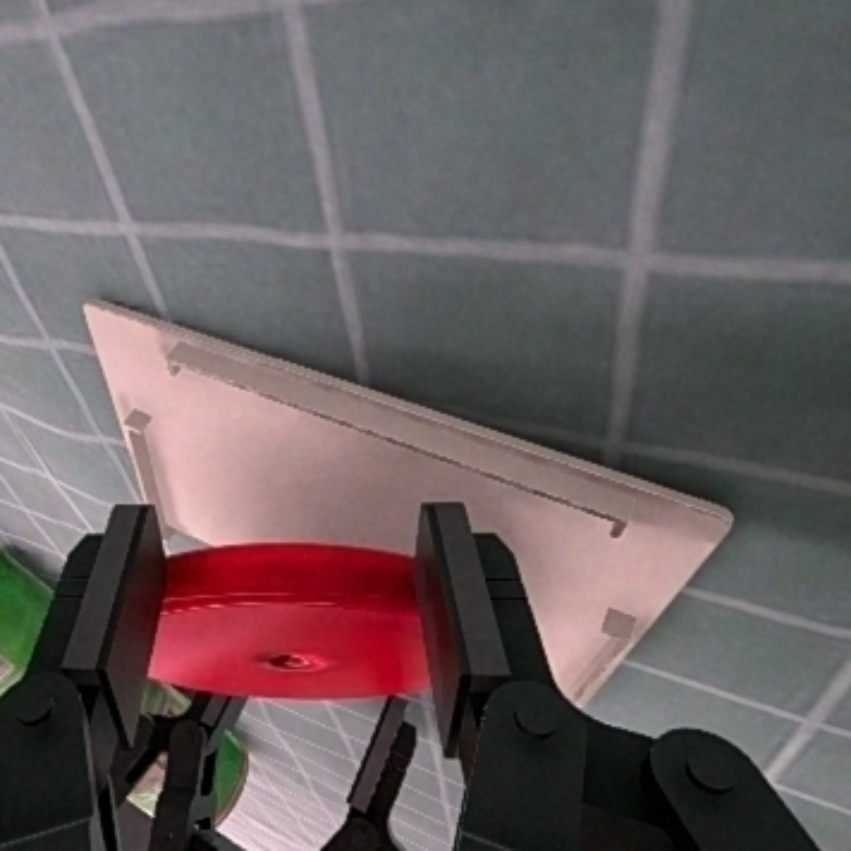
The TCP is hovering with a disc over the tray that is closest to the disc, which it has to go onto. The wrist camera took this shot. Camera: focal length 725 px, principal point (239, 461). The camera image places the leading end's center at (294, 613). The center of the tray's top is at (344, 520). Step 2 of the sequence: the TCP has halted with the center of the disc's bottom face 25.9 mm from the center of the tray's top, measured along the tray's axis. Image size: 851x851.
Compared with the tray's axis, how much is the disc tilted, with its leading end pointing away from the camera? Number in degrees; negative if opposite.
-1
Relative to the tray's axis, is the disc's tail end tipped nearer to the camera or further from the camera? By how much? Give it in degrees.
1° further
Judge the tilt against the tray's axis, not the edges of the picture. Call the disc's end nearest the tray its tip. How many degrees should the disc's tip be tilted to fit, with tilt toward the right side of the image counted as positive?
27°
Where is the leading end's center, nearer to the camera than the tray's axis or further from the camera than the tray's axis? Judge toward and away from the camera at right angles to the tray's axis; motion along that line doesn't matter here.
Further
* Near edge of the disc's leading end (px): (337, 539)
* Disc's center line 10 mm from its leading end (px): (294, 653)
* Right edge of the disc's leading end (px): (481, 626)
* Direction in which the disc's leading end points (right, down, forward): [0.04, -0.87, 0.49]
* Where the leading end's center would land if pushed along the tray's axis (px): (337, 533)
